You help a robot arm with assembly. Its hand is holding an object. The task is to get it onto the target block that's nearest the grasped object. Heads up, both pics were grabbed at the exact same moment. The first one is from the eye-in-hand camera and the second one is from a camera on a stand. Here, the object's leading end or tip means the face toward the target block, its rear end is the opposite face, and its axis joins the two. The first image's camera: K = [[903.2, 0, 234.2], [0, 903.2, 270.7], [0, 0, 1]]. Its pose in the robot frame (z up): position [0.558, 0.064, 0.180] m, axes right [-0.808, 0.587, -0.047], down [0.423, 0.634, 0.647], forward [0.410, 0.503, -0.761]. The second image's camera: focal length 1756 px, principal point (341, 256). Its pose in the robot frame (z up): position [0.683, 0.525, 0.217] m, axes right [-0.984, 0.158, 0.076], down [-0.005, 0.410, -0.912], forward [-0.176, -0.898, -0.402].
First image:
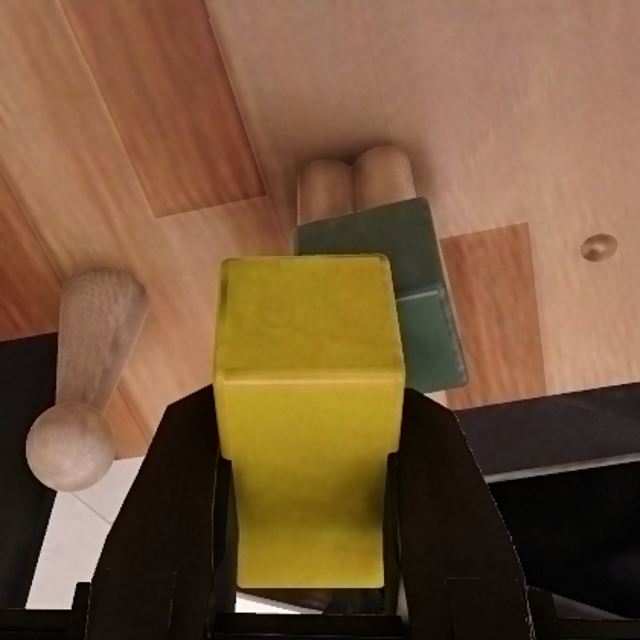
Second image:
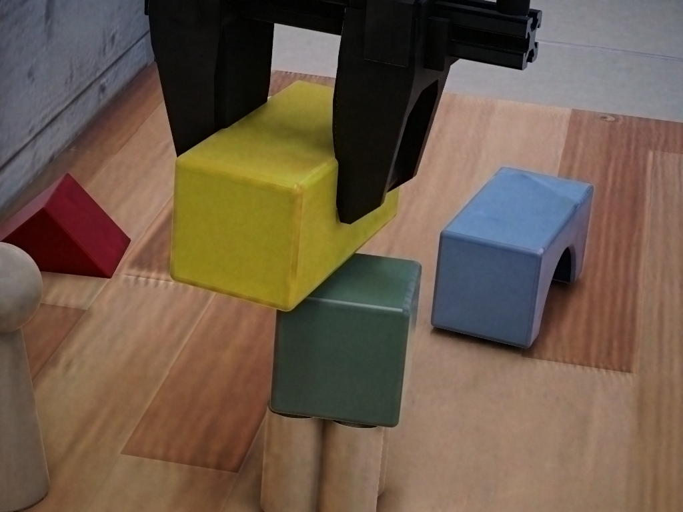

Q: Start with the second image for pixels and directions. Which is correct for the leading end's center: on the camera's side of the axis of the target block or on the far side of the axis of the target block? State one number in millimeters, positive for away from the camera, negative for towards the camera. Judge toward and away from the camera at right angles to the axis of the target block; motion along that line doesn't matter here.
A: 4.8
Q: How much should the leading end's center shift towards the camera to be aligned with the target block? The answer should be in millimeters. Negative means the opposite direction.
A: 4.8
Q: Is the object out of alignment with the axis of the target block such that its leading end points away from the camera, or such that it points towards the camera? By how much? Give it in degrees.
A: 1° away
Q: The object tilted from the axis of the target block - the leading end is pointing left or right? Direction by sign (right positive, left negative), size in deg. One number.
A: 0
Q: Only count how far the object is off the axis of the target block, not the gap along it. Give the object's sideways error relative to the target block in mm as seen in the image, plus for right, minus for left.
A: -14.5 mm
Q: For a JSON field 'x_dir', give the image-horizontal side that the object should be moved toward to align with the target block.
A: right
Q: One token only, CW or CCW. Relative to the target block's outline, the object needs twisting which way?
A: CCW
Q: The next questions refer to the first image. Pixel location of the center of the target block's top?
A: (384, 354)
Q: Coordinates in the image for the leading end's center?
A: (305, 371)
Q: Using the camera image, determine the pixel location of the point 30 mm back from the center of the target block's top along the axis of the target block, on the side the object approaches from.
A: (398, 483)
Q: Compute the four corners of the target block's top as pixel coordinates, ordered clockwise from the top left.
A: (290, 317), (447, 285), (472, 389), (329, 414)
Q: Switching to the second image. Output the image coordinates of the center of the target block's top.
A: (351, 276)
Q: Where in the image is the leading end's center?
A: (288, 248)
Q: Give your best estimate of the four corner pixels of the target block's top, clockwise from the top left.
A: (297, 243), (424, 259), (410, 311), (275, 293)
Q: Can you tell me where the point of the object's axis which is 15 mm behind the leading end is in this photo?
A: (293, 186)
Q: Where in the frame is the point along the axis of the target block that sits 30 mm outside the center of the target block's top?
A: (362, 148)
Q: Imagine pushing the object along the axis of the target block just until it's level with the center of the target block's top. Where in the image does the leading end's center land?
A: (287, 262)
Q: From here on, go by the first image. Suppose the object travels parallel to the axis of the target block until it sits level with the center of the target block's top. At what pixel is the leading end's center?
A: (305, 359)
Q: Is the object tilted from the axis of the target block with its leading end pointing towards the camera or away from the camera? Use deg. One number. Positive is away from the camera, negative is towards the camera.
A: -1
